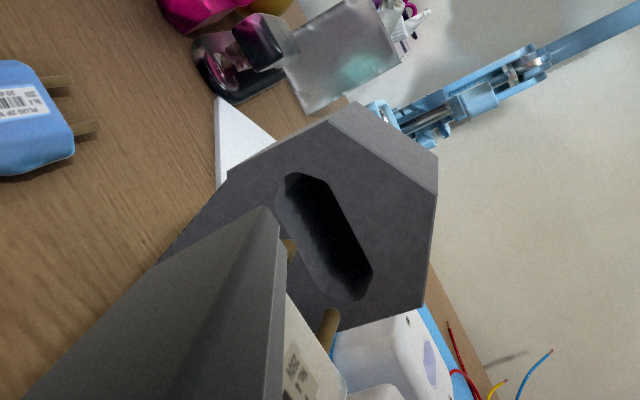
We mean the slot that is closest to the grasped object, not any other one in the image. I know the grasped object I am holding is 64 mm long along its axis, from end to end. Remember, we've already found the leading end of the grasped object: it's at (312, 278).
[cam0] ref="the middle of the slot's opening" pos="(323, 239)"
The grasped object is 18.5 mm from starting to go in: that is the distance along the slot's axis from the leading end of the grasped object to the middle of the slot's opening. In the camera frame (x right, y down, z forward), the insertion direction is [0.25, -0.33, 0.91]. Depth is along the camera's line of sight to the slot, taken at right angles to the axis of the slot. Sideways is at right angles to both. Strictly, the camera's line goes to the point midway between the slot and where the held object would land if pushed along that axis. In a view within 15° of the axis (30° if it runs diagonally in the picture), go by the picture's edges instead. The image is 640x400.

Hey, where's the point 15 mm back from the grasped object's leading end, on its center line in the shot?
(291, 323)
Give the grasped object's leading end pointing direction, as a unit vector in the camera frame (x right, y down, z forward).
[0.25, -0.42, 0.87]
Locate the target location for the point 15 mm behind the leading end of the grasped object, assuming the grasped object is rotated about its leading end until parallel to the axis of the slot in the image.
(291, 316)
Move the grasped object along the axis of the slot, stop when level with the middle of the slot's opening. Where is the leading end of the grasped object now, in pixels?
(331, 243)
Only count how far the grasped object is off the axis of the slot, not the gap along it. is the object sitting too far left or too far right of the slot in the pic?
too far right
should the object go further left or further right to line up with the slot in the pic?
further left
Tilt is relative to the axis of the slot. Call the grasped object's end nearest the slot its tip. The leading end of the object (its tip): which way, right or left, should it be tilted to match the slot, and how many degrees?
Right, 3°
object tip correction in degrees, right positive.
3
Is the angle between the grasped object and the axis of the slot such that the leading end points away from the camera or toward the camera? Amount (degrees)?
toward, 5 deg
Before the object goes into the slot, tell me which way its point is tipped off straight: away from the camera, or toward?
Toward
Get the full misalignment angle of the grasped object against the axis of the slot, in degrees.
6 deg
